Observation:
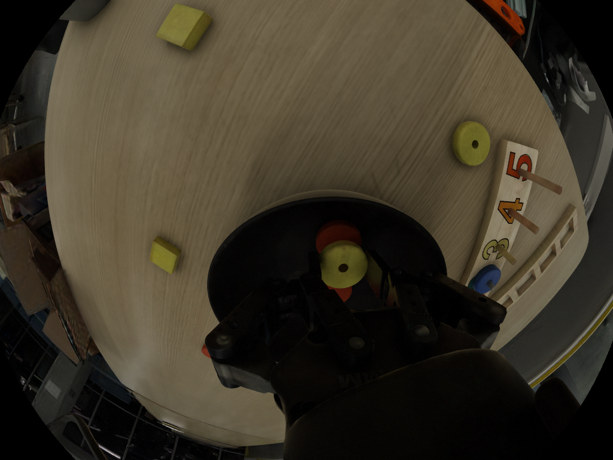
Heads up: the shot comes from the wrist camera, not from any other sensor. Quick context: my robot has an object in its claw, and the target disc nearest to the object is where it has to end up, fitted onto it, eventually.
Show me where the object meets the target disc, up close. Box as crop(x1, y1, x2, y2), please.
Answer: crop(270, 200, 370, 300)
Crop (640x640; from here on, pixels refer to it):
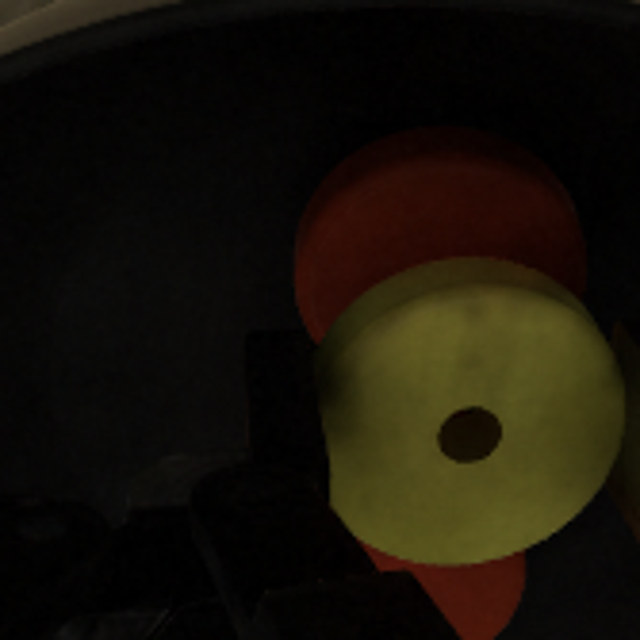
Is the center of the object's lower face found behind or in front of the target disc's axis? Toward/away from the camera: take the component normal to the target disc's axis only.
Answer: Behind
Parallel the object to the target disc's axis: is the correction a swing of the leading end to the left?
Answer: No
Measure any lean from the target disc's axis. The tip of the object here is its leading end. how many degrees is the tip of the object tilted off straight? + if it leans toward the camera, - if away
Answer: -7°
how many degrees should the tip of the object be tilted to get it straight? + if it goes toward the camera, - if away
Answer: +7°
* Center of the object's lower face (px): [455, 394]
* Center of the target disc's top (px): [444, 288]
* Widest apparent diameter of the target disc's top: 286 px
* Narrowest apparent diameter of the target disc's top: 239 px
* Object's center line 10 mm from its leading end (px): [471, 436]
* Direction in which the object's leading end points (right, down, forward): [-0.04, -0.35, 0.93]
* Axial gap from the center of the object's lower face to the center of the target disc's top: 13.2 mm
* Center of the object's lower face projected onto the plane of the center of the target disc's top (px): [446, 332]
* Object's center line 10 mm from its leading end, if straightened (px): [463, 447]
